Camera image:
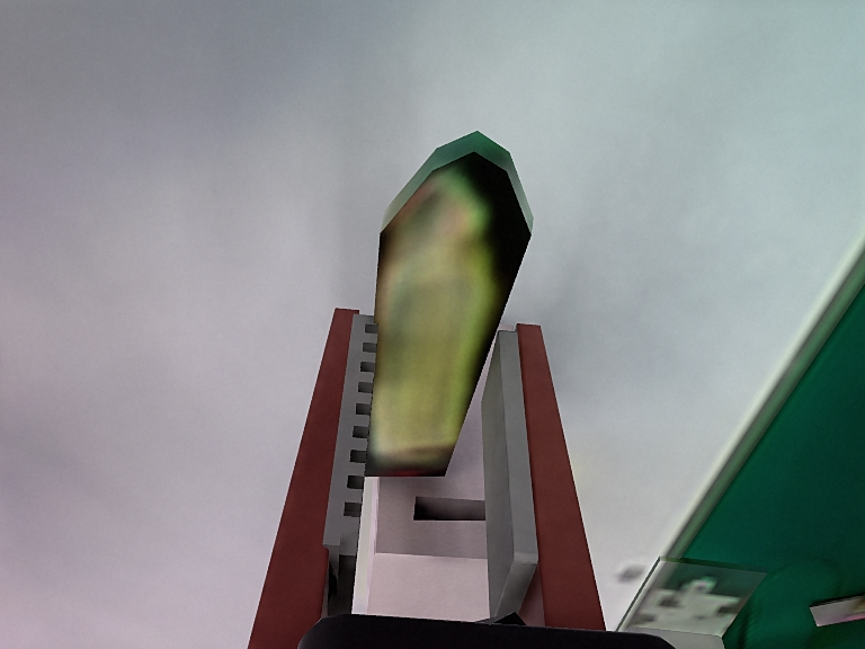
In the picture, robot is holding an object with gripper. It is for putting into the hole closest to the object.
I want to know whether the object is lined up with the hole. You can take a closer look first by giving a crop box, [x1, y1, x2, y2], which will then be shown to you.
[240, 150, 680, 590]
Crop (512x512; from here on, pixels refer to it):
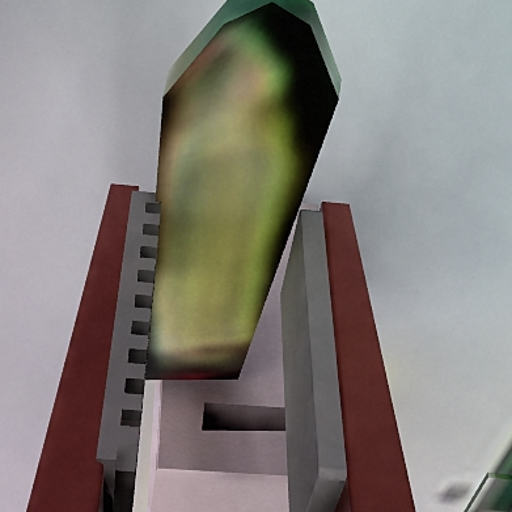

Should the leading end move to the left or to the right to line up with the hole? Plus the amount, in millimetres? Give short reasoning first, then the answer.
Leading end at [192, 371], hole at [256, 419]
Gap along the axis ≈ 1.4 mm
Pushed straight in, it lands at [191, 376]
Its miss has a component of 72.2 px to the left
Scale that way ≈ 5.38 px/mm
Offset = 72.2 / 5.38 = 13.4 mm
So: Right, 13.4 mm

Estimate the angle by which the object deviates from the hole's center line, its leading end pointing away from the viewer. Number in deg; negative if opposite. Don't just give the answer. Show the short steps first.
Leading end at [192, 371]
50 mm back along its center line: [217, 233]
If it were straight, that would be at [222, 160]
The difference has a component of 61.3 px toward the viewer
At about 4.26 px/mm, that's 61.3 / 4.26 = 14.4 mm
Its rear end leans asin(14.4 / 50) = 17° that way, so its leading end points away from the viewer
So: 17

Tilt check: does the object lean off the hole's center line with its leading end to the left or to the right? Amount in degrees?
Left, 2°

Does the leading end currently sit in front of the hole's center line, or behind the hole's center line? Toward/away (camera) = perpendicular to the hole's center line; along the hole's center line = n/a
Behind

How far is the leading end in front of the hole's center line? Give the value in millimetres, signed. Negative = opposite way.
-6.9
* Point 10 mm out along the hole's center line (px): [264, 384]
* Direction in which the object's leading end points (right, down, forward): [-0.10, 0.55, 0.83]
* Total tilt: 17°
